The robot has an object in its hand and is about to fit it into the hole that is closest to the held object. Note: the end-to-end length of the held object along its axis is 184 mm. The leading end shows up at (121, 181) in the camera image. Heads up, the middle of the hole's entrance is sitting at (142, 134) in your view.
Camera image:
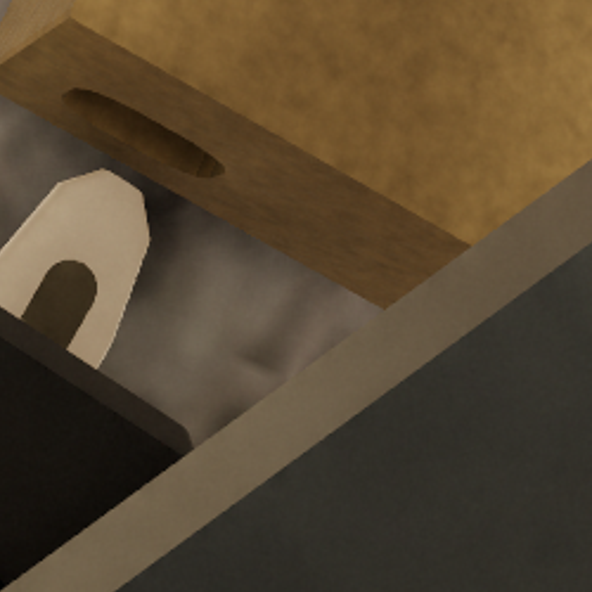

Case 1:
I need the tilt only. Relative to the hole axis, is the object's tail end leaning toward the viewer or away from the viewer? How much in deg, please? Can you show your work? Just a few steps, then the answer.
If it were straight, the object would be seen about 75° from end-on
It's seen about 81° from end-on
Its tail end leans 81 - 75 = 6° away from the viewer, so its leading end points toward the viewer
Answer: Away, 6°
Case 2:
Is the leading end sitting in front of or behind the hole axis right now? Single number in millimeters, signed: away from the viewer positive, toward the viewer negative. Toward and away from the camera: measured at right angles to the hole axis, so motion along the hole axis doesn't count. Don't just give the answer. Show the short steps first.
Leading end at (121, 181), hole at (142, 134)
Gap along the axis ≈ 2.5 mm
Pushed straight in, it lands at (132, 156)
Its miss has a component of 24.5 px away from the viewer
Scale that way ≈ 3.35 px/mm
Offset = 24.5 / 3.35 = 7.3 mm
Answer: 7.3
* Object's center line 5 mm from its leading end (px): (92, 231)
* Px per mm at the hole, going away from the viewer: 3.5
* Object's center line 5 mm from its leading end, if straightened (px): (98, 233)
